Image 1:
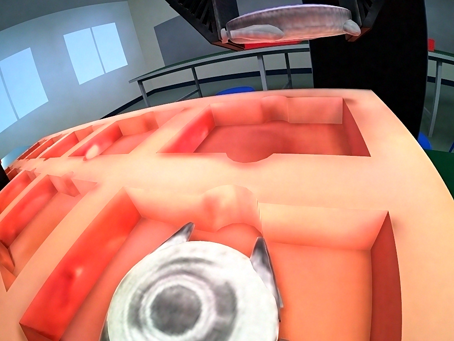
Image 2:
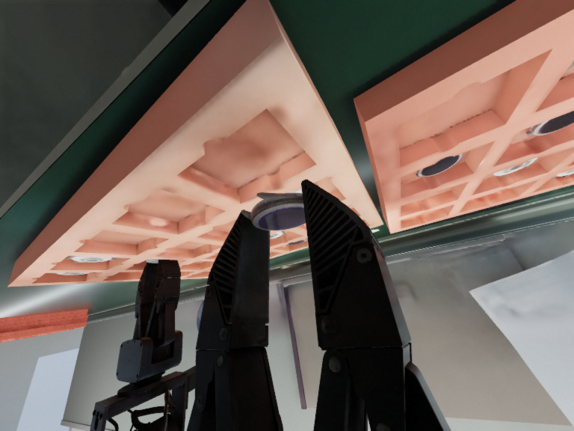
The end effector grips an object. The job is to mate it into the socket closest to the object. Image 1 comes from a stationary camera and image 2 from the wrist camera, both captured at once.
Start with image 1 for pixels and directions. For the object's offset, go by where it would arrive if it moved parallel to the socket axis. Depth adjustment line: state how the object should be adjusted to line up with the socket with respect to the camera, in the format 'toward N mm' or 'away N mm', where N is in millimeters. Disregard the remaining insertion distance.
away 12 mm

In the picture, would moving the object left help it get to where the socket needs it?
Yes

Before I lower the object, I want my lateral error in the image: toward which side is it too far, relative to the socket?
The right.
